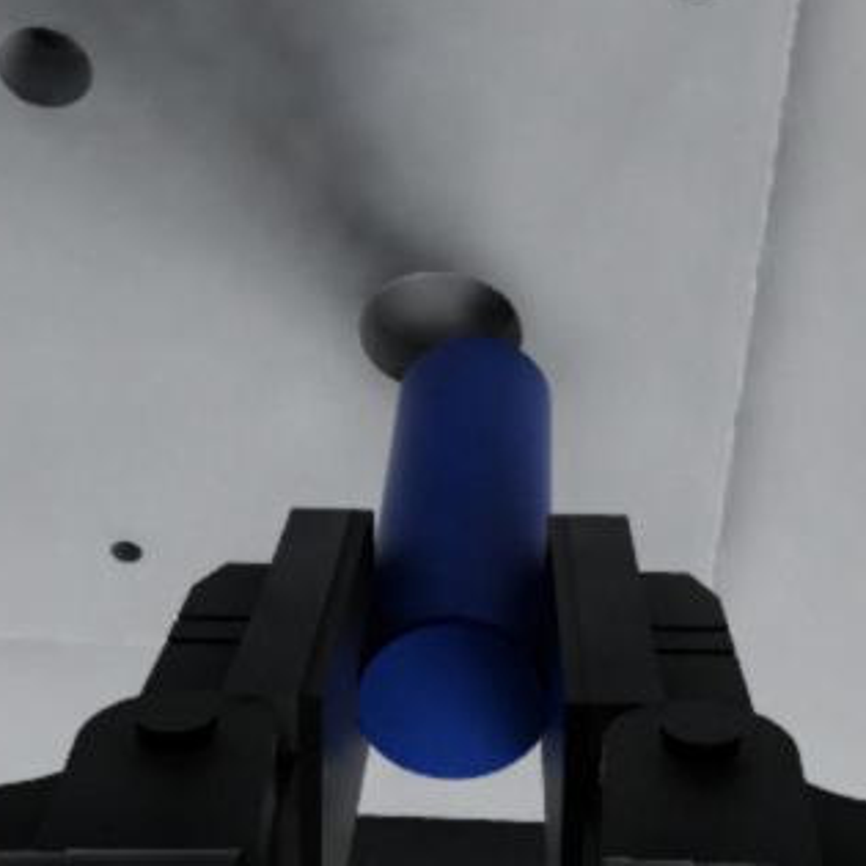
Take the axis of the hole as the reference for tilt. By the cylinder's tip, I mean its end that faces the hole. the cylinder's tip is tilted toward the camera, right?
no
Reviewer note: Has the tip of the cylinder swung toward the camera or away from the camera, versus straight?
The tip has swung 16° away from the camera.
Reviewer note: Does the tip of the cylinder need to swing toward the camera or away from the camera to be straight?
The tip needs to swing 16° toward the camera.
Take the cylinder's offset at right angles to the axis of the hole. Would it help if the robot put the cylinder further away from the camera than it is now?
No
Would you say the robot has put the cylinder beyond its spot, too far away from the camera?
Yes
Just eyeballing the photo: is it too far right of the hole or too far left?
It's too far right.
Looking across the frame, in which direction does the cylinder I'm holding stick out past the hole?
To the right.
